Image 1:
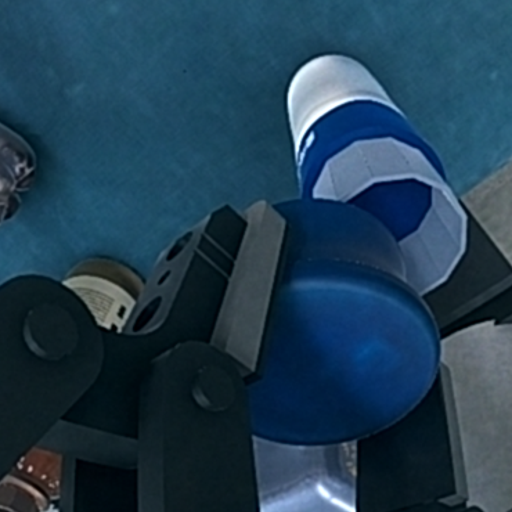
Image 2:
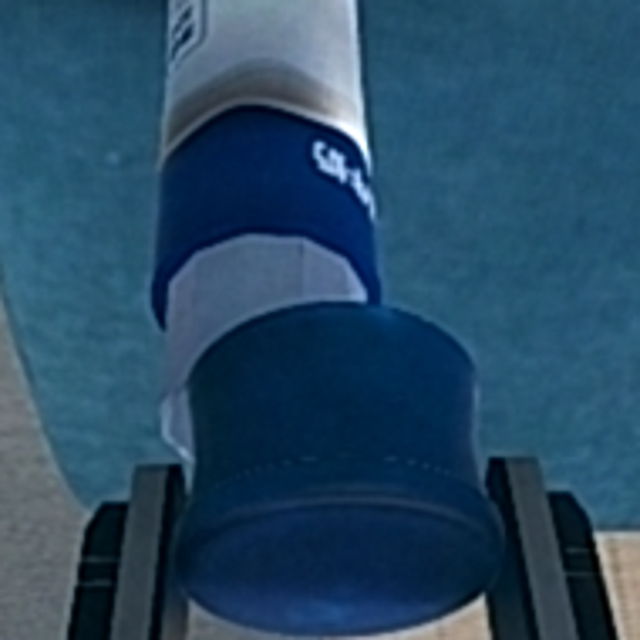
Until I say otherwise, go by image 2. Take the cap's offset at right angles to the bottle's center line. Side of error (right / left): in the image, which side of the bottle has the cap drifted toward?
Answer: Right

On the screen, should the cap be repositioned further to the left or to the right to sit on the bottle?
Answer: It should be repositioned further to the left.

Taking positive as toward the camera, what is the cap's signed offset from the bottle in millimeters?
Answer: +20.3 mm

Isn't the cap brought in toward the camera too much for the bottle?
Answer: Yes

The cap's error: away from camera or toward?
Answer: Toward the camera.
